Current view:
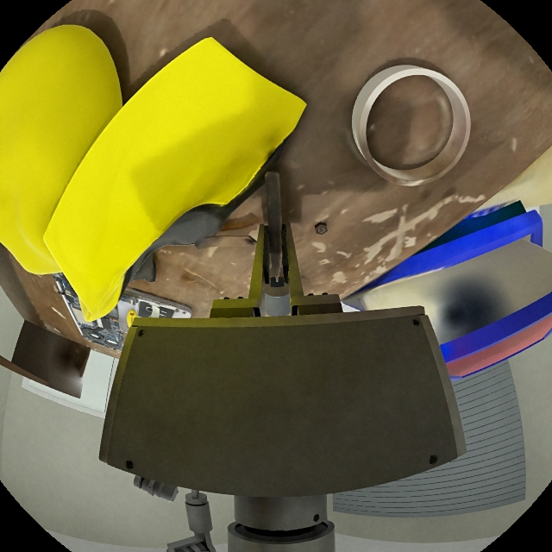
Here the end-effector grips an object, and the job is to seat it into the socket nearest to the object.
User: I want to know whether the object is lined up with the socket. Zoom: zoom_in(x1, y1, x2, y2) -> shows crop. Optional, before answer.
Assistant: zoom_in(230, 210, 330, 310)
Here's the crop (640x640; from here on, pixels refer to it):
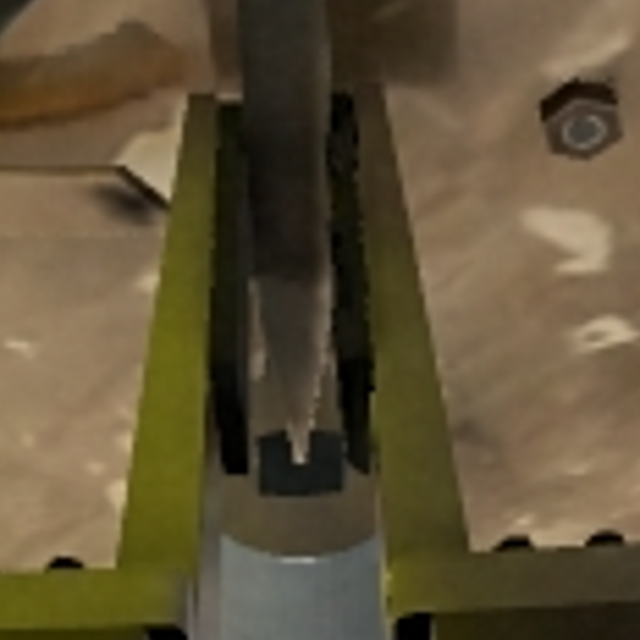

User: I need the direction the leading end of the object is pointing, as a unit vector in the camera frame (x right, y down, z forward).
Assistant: [0.04, 0.71, 0.70]

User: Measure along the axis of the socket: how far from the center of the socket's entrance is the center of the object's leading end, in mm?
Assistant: 5.1 mm

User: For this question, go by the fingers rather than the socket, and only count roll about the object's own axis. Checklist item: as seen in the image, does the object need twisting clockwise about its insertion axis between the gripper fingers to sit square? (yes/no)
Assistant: No

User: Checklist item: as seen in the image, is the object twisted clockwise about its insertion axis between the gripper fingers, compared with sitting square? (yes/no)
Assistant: Yes

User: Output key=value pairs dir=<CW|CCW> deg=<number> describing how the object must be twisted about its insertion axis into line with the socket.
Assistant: dir=CCW deg=12

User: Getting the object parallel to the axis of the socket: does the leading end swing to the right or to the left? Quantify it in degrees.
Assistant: left, 1 degree

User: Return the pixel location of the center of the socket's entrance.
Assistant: [301, 461]

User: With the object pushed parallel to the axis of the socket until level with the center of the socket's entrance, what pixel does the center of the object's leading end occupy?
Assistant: [305, 463]

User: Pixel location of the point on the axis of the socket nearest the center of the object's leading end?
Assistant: [300, 442]

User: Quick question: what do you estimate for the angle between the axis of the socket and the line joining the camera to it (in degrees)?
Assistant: 35 degrees

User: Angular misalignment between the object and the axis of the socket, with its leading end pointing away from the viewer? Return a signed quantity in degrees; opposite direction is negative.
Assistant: -9

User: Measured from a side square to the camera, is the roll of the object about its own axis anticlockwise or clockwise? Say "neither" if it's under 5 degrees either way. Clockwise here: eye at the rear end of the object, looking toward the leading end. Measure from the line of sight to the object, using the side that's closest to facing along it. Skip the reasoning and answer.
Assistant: clockwise

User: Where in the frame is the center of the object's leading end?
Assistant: [304, 444]

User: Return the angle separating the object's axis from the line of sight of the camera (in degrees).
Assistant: 45 degrees

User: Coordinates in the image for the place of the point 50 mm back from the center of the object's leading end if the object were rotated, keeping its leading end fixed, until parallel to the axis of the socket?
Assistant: [299, 213]

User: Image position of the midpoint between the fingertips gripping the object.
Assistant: [289, 152]
